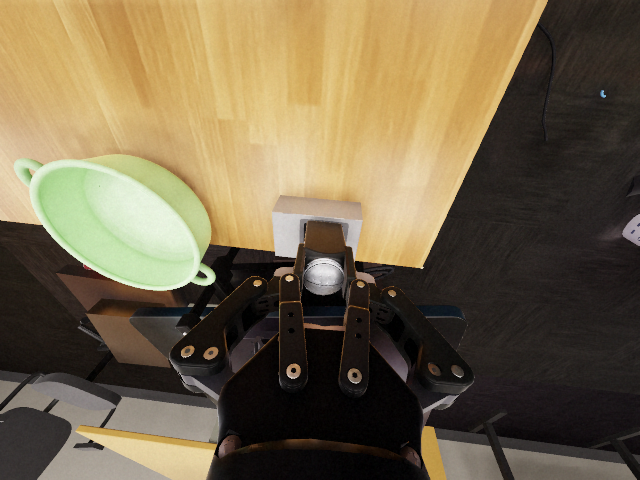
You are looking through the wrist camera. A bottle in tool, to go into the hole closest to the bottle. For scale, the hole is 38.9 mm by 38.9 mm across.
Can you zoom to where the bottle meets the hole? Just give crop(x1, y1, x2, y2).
crop(280, 180, 410, 310)
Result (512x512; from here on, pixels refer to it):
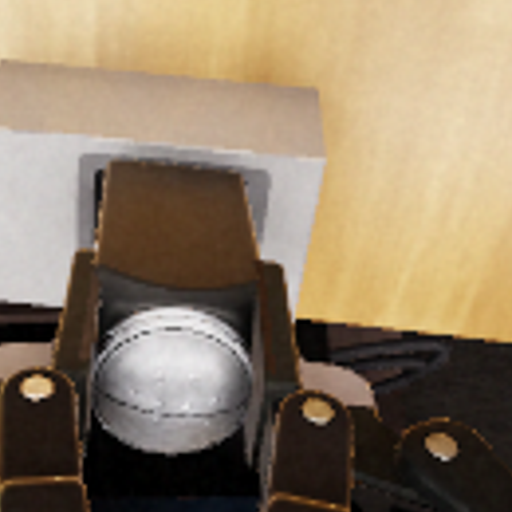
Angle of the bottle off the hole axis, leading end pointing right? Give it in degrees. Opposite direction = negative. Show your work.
Leading end at x=167, y=224
50 mm back along its center line: x=170, y=343
If it were straight, that would be at x=147, y=368
The difference has a component of 19.4 px right
At about 4.97 px/mm, that's 19.4 / 4.97 = 3.9 mm
Its back end leans asin(3.9 / 50) = 4° that way, so its leading end points left
Answer: -4
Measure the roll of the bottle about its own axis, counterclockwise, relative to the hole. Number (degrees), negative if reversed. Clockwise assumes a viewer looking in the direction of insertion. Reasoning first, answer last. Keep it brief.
Across its leading end, its midline runs from x=100, y=217 to x=234, y=231
Matched to the hole, that would run from x=100, y=220 to x=234, y=228
So it's rolled about 3° clockwise
Answer: -3
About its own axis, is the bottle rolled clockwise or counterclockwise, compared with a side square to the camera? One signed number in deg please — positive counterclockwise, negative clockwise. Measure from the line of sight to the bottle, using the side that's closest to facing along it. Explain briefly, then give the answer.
Across its leading end, its midline runs from x=100, y=217 to x=234, y=231
Square to the camera, that would run from x=100, y=226 to x=234, y=222
So it's rolled about 8° clockwise
Answer: -8
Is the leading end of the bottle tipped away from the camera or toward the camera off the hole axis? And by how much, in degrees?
Away, 8°
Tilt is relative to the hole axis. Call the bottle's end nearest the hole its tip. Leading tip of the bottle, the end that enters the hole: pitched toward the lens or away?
Away
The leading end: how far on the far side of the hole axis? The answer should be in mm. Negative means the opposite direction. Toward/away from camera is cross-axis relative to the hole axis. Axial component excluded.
-6.9
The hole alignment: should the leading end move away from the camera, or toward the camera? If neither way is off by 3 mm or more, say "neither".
Away
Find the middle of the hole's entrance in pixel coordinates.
x=168, y=238
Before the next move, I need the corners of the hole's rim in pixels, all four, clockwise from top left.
x=94, y=166, x=253, y=182, x=236, y=303, x=91, y=288
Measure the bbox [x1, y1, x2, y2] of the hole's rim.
[91, 166, 253, 303]
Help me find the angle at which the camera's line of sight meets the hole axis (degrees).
37°
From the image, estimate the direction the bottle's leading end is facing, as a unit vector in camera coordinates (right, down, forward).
[0.00, -0.49, 0.87]
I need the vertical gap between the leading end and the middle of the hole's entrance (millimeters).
3.5 mm
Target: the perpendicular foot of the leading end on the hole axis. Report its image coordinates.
x=167, y=246
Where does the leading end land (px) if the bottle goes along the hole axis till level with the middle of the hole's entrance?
x=168, y=216
